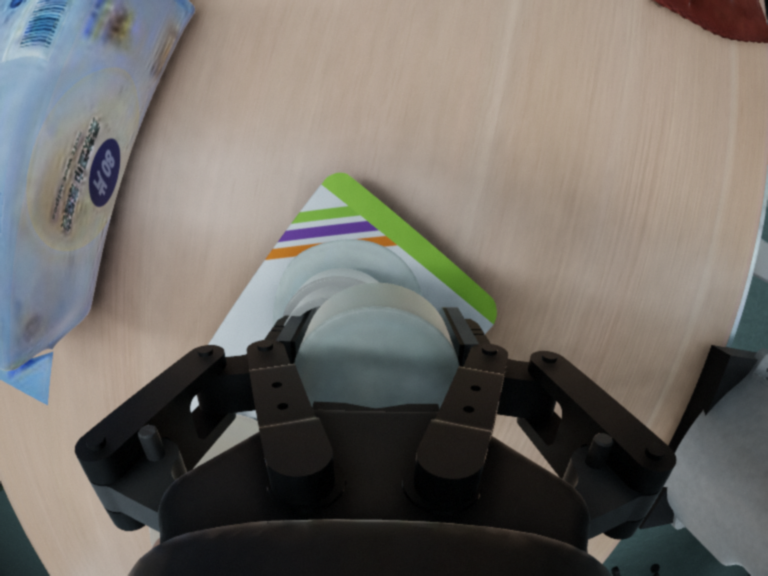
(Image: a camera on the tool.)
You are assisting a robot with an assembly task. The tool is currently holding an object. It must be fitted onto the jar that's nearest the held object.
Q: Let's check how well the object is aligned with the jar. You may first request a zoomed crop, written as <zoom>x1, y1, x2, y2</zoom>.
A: <zoom>210, 180, 510, 480</zoom>
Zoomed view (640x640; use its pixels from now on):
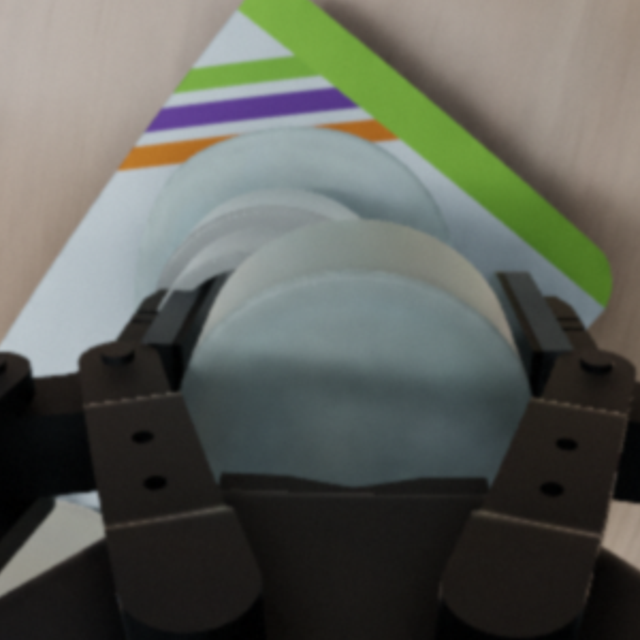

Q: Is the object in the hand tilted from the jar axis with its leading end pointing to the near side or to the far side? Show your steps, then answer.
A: Leading end at [356, 366]
20 mm back along its center line: [355, 429]
If it were straight, that would be at [355, 419]
The difference has a component of 10.8 px to the far side
At about 5.93 px/mm, that's 10.8 / 5.93 = 1.8 mm
Its tail end leans asin(1.8 / 20) = 5° that way, so its leading end points to the near side
=> Near side

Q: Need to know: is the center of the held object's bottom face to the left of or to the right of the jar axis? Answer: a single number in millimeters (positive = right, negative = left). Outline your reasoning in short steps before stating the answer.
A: Leading end at [356, 366], jar at [264, 368]
Gap along the axis ≈ 5.3 mm
Pushed straight on, it lands at [357, 355]
Its miss has a component of 89.2 px right
Scale that way ≈ 5.61 px/mm
Offset = 89.2 / 5.61 = 15.9 mm
=> 15.9

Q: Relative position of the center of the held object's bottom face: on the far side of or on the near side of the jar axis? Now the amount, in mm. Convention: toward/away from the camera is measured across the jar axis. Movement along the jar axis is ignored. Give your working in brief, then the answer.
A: Leading end at [356, 366], jar at [264, 368]
Gap along the axis ≈ 5.3 mm
Pushed straight on, it lands at [357, 355]
Its miss has a component of 27.7 px to the near side
Scale that way ≈ 5.14 px/mm
Offset = 27.7 / 5.14 = 5.4 mm
=> 5.4 mm to the near side
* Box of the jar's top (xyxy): [144, 250, 387, 473]
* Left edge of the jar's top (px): [144, 347]
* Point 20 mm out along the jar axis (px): [250, 418]
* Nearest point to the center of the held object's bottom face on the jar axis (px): [261, 380]
